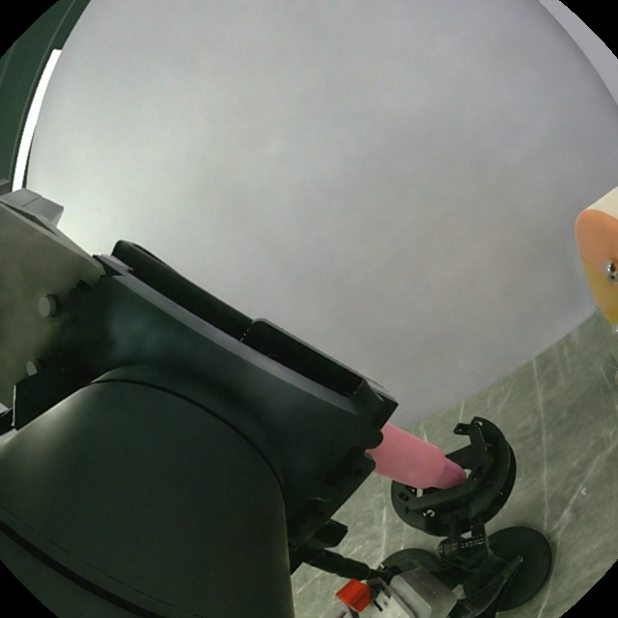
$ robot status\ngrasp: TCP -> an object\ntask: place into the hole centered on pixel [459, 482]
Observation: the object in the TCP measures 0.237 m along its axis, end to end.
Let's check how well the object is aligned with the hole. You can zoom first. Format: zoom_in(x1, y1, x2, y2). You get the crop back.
zoom_in(390, 410, 510, 530)
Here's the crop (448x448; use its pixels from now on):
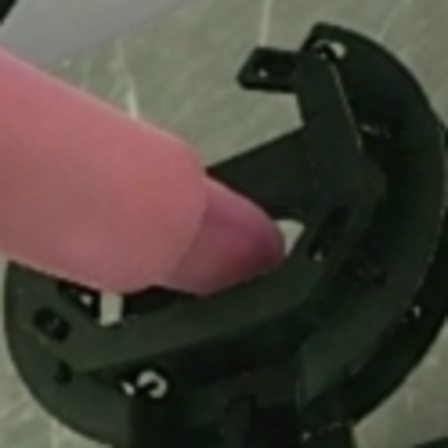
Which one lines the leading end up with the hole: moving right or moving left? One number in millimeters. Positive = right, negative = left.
-1.0
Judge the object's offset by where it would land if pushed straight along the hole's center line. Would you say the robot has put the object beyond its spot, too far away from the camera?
No
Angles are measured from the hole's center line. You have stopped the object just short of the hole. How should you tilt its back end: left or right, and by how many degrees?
Right, 14°
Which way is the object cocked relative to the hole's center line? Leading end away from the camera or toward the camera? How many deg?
toward, 7 degrees
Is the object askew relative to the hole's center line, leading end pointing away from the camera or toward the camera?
toward
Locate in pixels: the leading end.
(256, 259)
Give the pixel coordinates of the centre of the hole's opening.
(260, 268)
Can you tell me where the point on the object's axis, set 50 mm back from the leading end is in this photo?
(90, 194)
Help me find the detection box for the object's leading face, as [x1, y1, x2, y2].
[225, 221, 289, 296]
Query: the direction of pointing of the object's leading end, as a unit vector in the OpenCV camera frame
[0.85, 0.52, 0.06]
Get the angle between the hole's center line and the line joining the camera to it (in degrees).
33 degrees
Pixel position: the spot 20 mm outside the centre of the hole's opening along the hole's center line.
(227, 237)
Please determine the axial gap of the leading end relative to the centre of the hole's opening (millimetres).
27.9 mm
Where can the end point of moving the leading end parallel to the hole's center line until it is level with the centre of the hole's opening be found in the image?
(301, 301)
